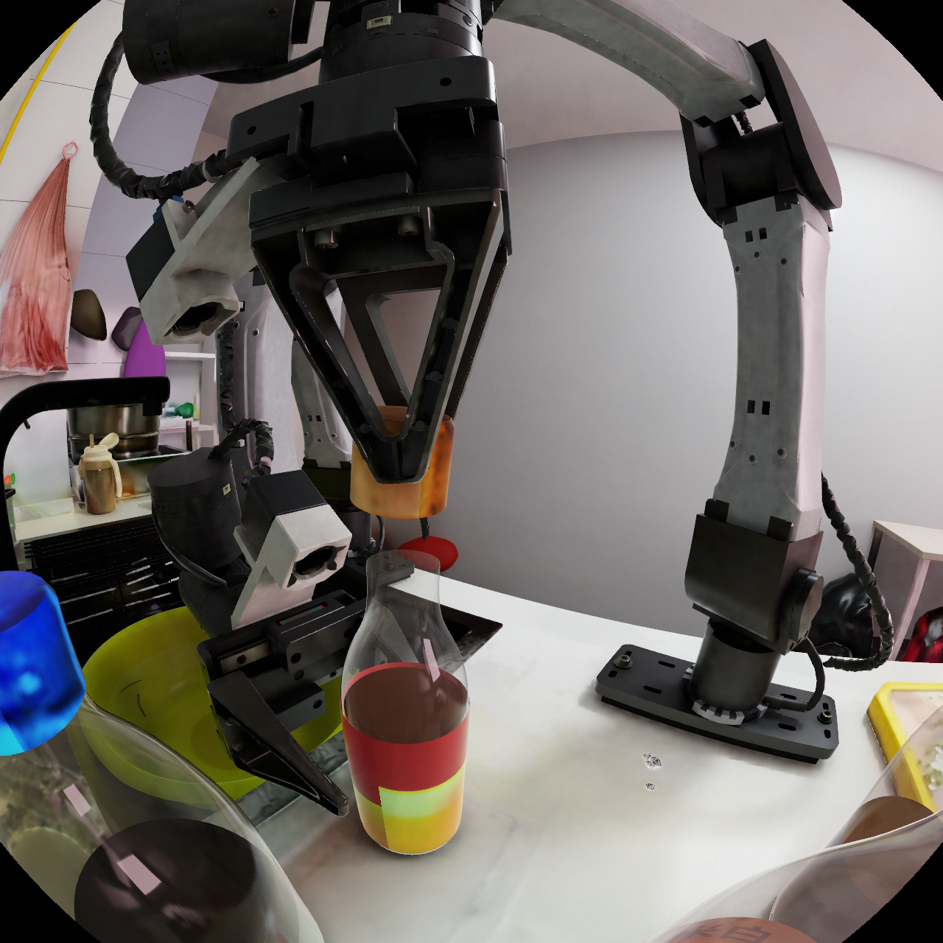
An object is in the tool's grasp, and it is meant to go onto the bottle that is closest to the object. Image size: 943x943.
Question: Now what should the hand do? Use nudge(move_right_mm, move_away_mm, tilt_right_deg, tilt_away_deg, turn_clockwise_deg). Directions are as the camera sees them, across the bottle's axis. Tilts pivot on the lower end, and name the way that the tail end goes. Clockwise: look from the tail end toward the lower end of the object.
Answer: nudge(1.8, 1.7, -3, 8, 0)
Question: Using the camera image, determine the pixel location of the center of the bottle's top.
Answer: [403, 562]
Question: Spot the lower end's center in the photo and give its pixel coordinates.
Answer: [398, 498]
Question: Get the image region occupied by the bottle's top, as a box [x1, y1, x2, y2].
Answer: [366, 549, 440, 577]
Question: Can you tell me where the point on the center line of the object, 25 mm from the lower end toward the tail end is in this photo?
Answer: [404, 424]
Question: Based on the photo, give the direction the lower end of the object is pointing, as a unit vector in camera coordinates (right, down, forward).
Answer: [-0.13, 0.95, 0.28]
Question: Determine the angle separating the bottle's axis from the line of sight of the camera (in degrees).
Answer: 68 degrees
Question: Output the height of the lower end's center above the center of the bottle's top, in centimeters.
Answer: 2.3 cm
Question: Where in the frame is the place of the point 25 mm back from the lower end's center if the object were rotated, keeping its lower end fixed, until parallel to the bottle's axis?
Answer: [400, 422]
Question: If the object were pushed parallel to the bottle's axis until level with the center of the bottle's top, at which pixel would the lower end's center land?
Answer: [397, 564]
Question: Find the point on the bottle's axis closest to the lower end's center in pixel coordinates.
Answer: [403, 497]
